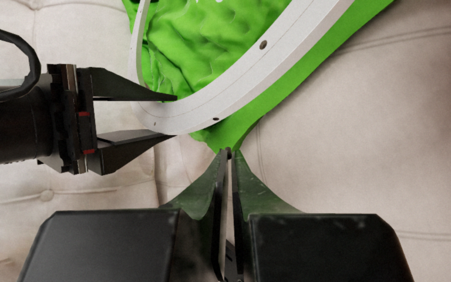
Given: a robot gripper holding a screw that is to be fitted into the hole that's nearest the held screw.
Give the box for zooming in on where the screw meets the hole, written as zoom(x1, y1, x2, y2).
zoom(170, 110, 270, 210)
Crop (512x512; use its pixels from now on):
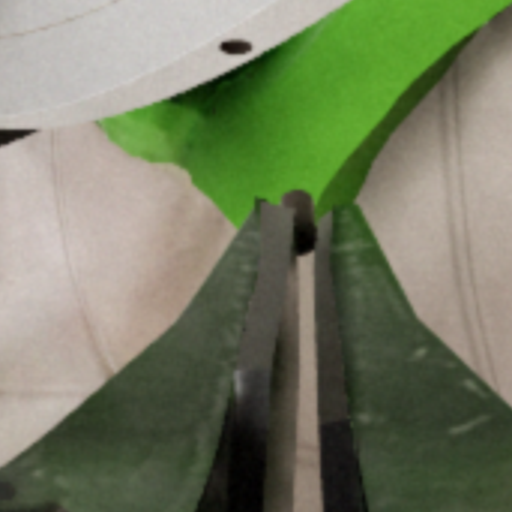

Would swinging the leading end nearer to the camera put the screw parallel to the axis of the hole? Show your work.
If it were straight, the screw would be seen about 70° from end-on
It's seen about 44° from end-on
Its tail end leans 70 - 44 = 26° nearer to the camera, so its leading end points further from the camera
Final answer: yes

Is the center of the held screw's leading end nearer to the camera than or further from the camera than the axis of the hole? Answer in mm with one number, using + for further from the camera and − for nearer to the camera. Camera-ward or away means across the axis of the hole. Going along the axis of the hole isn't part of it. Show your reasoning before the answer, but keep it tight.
Leading end at (296, 202), hole at (236, 47)
Gap along the axis ≈ 22.7 mm
Pushed straight in, it lands at (293, 34)
Its miss has a component of 12.7 px nearer to the camera
Scale that way ≈ 3.52 px/mm
Offset = 12.7 / 3.52 = 3.6 mm
Final answer: -3.6

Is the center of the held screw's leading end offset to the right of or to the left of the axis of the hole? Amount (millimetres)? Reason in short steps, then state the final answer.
Leading end at (296, 202), hole at (236, 47)
Gap along the axis ≈ 22.7 mm
Pushed straight in, it lands at (293, 34)
Its miss has a component of 57.9 px to the right
Scale that way ≈ 7.72 px/mm
Offset = 57.9 / 7.72 = 7.5 mm
Final answer: right, 7.5 mm

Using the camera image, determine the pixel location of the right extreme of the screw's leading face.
(313, 201)

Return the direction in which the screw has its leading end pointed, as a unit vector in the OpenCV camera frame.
[-0.04, -0.67, 0.74]
